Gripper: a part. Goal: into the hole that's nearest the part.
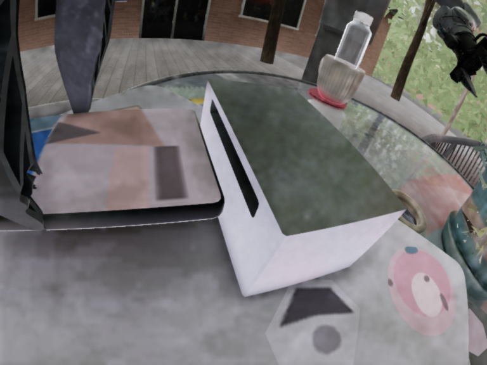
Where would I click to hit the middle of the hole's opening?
(227, 143)
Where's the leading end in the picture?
(206, 149)
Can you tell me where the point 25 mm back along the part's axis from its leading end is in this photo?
(141, 152)
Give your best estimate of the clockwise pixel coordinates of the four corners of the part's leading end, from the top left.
(195, 108), (227, 202), (224, 216), (194, 120)
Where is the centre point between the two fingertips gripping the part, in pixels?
(63, 162)
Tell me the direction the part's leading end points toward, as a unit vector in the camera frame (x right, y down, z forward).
[0.93, -0.06, 0.36]
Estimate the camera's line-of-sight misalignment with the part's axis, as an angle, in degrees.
78
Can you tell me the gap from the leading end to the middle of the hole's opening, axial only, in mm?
6
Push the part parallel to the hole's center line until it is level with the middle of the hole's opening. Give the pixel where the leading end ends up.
(221, 149)
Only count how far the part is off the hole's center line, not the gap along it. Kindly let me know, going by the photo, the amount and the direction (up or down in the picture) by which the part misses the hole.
Down, 2 mm
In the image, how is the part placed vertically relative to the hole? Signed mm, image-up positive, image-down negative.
-2 mm
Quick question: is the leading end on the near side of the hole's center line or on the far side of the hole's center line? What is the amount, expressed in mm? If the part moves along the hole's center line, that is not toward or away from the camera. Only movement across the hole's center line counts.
7 mm to the far side
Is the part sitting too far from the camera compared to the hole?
Yes
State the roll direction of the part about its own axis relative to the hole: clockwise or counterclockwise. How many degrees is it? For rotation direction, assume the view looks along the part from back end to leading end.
2° counterclockwise
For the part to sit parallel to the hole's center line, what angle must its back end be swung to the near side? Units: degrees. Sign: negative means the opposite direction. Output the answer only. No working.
0
